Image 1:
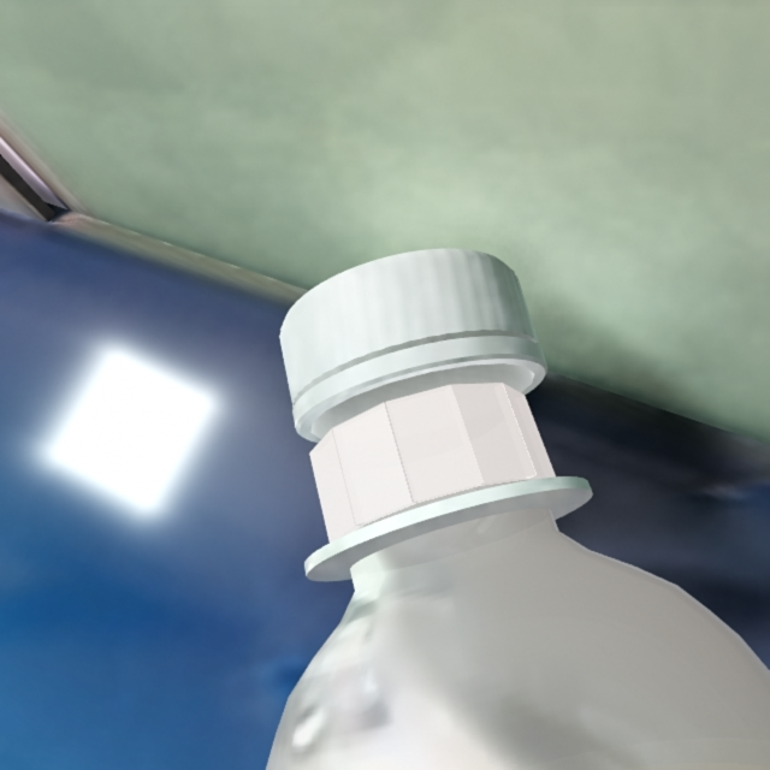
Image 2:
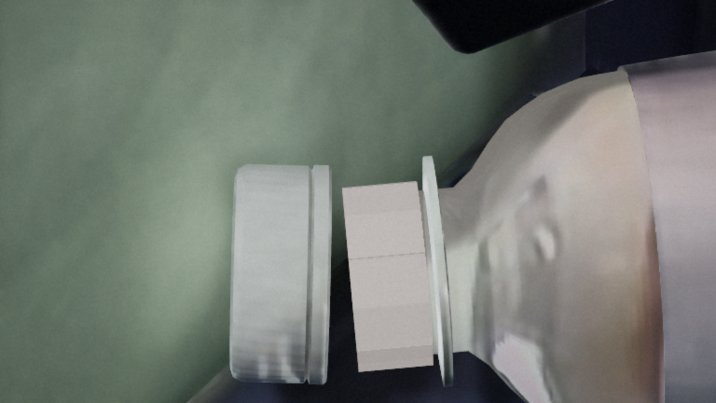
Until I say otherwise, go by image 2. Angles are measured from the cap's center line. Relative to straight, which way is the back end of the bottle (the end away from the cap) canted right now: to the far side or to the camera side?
Camera side
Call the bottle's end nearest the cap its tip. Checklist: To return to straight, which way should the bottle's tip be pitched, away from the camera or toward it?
The tip should be pitched 2° toward the camera.
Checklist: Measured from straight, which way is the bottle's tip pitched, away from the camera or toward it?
The tip is pitched 2° away from the camera.
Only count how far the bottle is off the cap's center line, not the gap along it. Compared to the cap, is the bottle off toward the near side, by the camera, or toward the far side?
Toward the near side, 1.5 mm.
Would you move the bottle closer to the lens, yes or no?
No
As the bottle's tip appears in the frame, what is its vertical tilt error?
Tip tilted down
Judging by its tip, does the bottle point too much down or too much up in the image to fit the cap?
down
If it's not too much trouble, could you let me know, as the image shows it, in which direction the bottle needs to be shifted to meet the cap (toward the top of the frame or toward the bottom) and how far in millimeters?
Toward the top of the frame, 0.8 mm
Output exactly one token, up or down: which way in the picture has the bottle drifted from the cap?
down
